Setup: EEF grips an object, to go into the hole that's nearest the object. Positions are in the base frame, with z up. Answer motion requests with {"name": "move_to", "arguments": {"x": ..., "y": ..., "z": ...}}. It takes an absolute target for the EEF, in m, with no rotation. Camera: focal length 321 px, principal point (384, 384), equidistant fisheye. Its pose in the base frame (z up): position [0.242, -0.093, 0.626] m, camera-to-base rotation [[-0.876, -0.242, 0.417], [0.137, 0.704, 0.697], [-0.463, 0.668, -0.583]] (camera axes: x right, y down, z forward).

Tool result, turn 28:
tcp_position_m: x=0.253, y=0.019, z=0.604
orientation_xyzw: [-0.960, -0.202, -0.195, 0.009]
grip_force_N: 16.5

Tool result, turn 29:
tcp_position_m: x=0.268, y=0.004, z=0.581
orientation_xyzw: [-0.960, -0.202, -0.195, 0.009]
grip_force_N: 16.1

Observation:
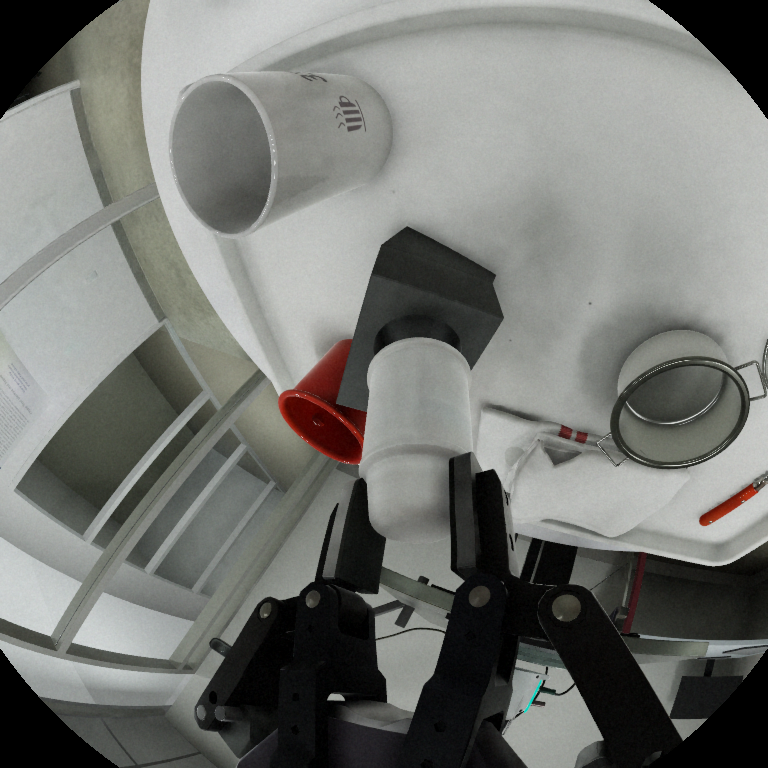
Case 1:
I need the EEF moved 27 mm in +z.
{"name": "move_to", "arguments": {"x": 0.268, "y": 0.004, "z": 0.608}}
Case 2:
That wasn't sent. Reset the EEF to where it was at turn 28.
{"name": "move_to", "arguments": {"x": 0.253, "y": 0.019, "z": 0.604}}
